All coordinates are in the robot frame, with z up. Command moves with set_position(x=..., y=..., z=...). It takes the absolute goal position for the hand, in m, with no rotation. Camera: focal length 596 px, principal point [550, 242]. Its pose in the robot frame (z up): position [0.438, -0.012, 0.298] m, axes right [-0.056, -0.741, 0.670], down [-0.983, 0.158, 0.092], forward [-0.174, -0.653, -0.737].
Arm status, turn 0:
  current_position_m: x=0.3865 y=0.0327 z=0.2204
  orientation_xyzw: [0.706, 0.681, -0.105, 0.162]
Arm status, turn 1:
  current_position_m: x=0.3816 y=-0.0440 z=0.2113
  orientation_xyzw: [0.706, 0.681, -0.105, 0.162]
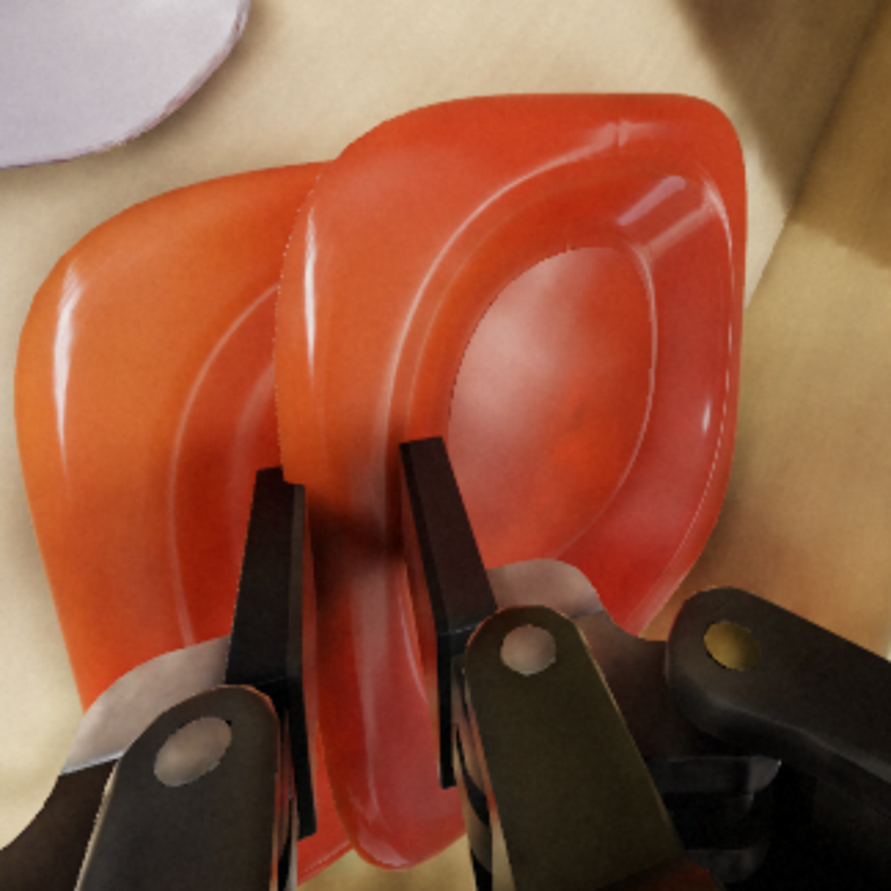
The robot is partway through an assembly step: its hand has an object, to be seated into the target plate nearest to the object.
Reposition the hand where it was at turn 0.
set_position(x=0.3865, y=0.0327, z=0.2204)
